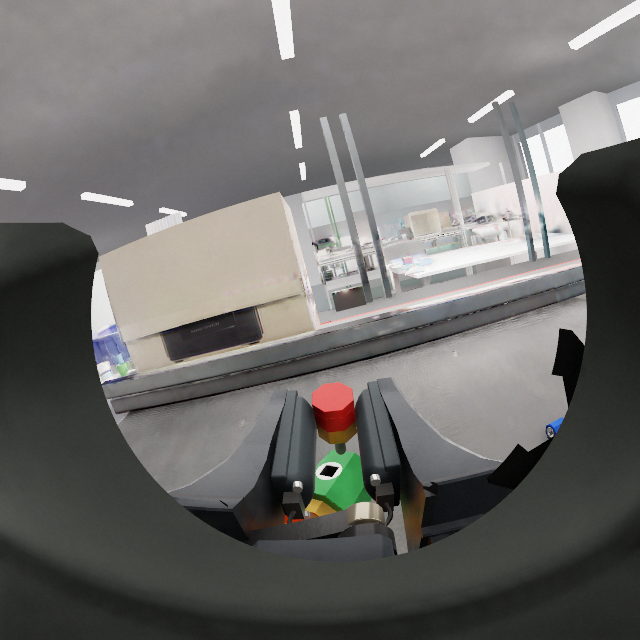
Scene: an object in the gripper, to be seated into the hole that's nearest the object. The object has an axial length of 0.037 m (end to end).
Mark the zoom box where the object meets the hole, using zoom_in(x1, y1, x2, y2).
zoom_in(290, 390, 410, 510)
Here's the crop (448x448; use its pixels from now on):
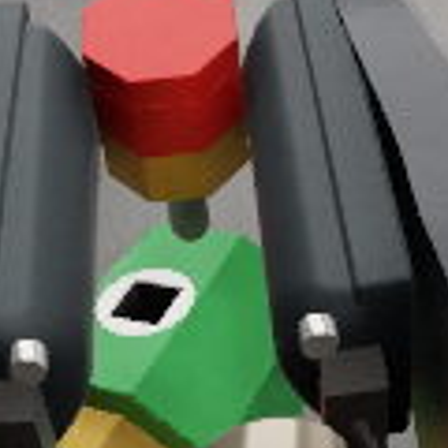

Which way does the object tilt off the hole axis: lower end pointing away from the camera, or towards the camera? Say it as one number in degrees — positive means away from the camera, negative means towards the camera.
17.2

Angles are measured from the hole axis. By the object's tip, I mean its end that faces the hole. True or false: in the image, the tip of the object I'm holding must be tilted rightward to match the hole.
True

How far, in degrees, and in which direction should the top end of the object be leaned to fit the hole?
3.3° to the left

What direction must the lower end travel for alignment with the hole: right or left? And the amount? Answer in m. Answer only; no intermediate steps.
Left, 0.008 m

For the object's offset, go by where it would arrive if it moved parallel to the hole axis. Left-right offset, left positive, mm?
-8 mm

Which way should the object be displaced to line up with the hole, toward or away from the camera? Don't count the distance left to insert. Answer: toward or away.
away

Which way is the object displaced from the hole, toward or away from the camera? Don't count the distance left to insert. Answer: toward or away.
toward

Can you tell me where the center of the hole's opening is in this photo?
(145, 301)

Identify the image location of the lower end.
(191, 231)

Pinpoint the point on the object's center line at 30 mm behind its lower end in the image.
(165, 69)

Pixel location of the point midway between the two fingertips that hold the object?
(167, 61)

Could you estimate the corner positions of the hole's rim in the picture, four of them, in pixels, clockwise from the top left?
(136, 281), (179, 288), (155, 322), (111, 313)

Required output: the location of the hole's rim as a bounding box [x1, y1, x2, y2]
[111, 281, 179, 322]

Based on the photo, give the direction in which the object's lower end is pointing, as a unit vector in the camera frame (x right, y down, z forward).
[0.14, 0.86, 0.50]

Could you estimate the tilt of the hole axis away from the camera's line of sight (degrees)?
50.6°

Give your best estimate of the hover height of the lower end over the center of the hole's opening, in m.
0.010 m

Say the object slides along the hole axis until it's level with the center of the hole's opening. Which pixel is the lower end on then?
(207, 289)
